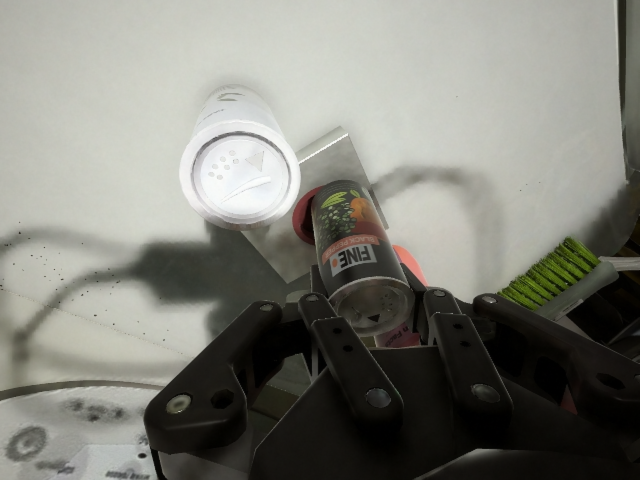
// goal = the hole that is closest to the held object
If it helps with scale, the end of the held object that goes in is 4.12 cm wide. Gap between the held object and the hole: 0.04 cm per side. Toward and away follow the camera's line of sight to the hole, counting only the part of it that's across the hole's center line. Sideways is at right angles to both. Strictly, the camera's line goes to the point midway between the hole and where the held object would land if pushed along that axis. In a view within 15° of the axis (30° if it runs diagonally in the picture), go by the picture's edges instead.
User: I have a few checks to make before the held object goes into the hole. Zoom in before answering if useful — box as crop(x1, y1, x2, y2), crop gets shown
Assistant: crop(260, 150, 470, 360)
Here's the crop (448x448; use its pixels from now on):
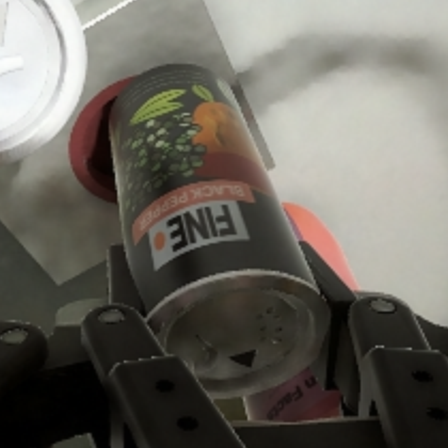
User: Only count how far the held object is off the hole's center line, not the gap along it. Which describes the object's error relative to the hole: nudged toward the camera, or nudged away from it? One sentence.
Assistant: It's nudged toward the camera.
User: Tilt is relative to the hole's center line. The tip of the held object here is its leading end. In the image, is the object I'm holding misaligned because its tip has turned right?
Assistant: Yes
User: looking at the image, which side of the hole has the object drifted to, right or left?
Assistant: right
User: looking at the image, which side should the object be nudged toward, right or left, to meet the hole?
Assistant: left
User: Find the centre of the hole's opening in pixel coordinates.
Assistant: [144, 143]
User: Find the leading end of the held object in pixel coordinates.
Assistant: [173, 121]
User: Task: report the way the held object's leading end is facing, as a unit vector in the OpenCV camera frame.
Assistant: [-0.09, -0.63, 0.77]
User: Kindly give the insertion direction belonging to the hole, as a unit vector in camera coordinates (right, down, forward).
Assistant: [-0.22, -0.57, 0.79]
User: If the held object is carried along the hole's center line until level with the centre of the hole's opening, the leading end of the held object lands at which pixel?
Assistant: [169, 114]
